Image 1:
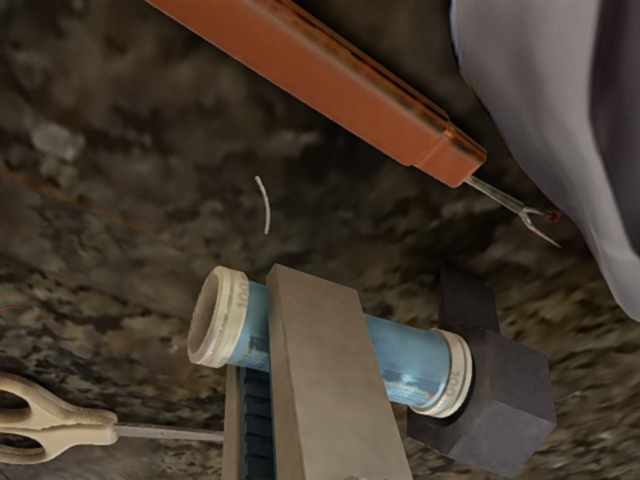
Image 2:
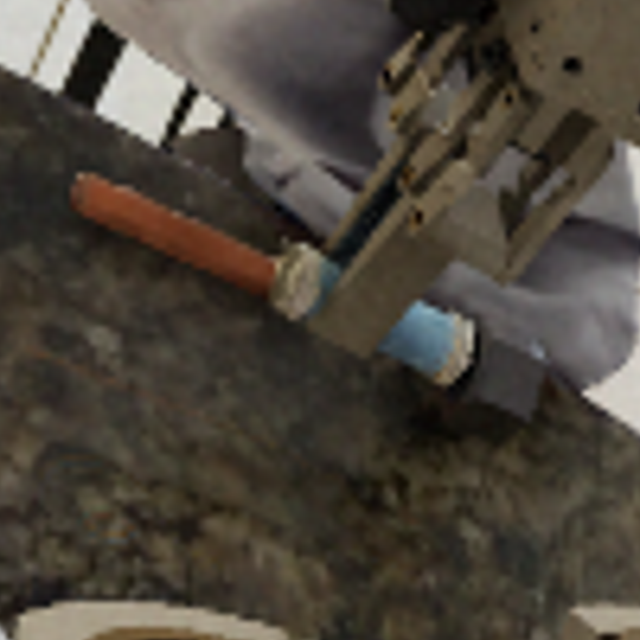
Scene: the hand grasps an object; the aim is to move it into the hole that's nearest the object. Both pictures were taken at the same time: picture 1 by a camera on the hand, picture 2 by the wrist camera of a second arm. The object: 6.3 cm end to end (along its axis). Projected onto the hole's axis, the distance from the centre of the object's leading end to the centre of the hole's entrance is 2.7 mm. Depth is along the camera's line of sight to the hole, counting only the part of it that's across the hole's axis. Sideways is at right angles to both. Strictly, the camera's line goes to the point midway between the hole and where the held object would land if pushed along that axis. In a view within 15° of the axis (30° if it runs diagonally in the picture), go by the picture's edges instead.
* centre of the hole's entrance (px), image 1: (444, 384)
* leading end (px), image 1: (445, 375)
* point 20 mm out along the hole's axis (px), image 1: (377, 358)
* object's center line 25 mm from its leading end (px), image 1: (355, 352)
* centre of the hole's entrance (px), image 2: (462, 365)
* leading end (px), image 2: (455, 352)
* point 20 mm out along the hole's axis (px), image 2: (406, 341)
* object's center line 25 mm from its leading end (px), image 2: (388, 321)
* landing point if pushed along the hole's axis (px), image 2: (462, 356)
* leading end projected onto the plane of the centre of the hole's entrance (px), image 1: (454, 378)

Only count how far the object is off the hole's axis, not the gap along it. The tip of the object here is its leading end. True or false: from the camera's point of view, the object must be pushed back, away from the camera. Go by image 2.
False

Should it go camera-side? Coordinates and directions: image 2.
Yes.

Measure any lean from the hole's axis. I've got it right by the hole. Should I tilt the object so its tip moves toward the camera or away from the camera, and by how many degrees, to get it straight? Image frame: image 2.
Tip toward the camera, 6°

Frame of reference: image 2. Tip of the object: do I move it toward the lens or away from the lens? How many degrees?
Toward the lens, 6°
